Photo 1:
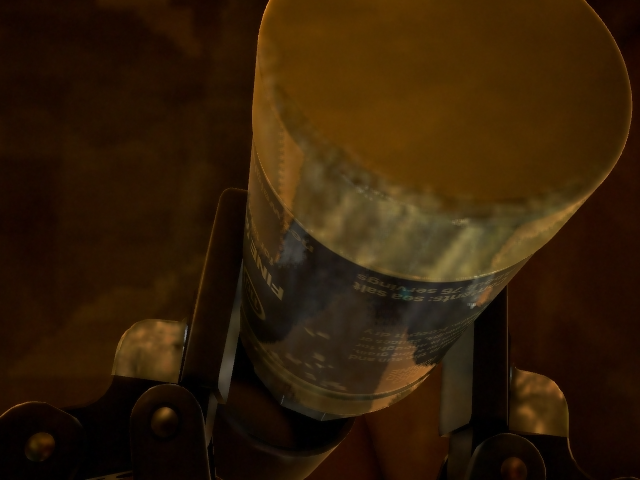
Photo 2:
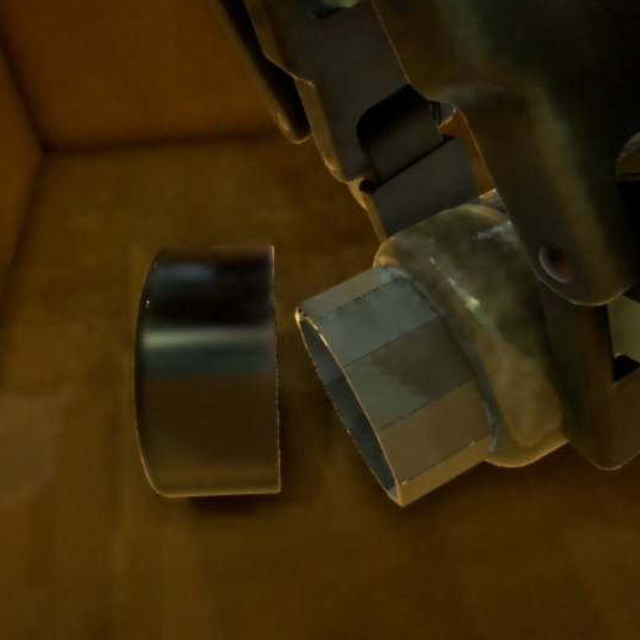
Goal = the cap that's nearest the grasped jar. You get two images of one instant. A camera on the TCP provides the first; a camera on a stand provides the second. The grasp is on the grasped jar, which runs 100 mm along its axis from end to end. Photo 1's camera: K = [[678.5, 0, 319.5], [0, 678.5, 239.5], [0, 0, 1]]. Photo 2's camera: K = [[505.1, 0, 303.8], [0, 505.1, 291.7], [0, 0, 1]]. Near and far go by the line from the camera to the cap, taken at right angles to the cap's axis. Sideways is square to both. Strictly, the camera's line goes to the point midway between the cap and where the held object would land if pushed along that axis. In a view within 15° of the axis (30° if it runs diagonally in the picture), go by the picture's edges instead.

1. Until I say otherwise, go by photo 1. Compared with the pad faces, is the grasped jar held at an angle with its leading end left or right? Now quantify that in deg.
Left, 2°
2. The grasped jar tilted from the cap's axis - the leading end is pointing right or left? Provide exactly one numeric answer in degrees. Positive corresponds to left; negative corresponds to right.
-6
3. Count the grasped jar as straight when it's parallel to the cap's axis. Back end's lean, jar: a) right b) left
b
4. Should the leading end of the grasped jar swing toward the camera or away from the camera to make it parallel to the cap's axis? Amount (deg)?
Toward, 24°
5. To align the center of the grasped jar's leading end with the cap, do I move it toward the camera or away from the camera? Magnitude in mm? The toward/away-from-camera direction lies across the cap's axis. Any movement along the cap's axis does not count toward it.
Toward, 6.6 mm
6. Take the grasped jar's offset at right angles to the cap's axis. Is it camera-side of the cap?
No.
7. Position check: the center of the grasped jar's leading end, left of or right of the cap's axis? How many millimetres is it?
Right, 4.0 mm
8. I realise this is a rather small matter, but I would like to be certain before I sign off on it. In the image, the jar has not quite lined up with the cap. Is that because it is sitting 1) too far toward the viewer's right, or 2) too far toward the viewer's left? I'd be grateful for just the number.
1
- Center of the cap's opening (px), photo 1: x=282, y=373
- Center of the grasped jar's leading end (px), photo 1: x=327, y=342
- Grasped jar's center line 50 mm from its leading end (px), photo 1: x=366, y=249
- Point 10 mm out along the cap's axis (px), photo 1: x=299, y=351
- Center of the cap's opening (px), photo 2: x=276, y=364
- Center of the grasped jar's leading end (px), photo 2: x=343, y=402
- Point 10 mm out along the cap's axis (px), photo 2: x=331, y=362
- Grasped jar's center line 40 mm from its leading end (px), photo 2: x=530, y=302
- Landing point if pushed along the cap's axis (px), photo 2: x=277, y=405
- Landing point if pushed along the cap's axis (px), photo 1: x=307, y=368
